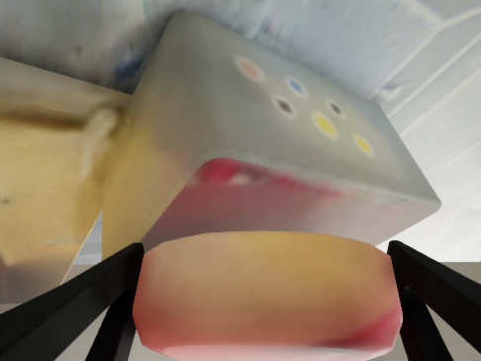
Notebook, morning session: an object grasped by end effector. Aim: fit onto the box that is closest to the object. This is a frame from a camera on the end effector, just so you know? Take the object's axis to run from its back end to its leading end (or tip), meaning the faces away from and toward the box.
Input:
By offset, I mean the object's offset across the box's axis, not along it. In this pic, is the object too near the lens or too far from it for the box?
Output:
Too far
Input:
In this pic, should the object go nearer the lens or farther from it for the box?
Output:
Nearer
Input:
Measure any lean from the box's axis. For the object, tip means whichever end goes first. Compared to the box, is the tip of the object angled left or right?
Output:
Right.
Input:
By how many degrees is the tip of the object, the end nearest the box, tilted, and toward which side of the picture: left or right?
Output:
15° to the right
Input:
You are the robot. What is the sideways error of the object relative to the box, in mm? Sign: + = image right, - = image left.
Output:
-15 mm
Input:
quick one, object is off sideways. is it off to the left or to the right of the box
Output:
to the left
